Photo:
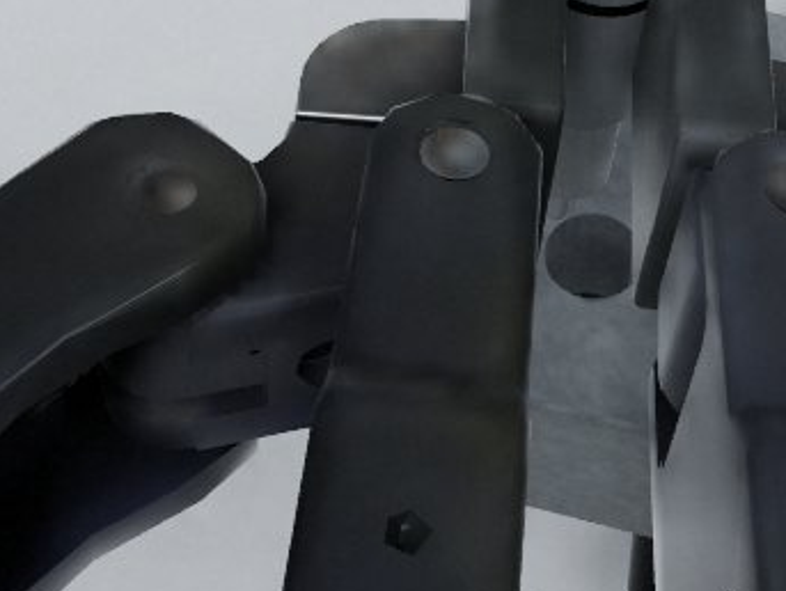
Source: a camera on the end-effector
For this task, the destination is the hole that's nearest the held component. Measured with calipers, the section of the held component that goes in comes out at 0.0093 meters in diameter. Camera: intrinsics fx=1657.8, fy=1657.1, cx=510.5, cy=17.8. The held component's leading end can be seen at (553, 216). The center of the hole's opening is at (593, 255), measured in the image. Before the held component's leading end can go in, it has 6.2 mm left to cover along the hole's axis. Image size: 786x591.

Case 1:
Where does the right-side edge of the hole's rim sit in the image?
(642, 260)
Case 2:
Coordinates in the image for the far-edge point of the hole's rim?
(596, 213)
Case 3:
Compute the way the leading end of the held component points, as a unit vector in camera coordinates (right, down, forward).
[-0.10, 0.74, 0.66]
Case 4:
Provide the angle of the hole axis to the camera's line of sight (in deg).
30
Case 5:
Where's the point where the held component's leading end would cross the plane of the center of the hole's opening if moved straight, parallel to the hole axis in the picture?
(551, 246)
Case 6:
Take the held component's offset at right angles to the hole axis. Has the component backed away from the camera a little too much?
Yes
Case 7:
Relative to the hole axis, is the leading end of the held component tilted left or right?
left
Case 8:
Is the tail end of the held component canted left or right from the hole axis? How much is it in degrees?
4° right
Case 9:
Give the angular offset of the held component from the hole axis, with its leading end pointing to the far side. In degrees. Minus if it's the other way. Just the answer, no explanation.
-10
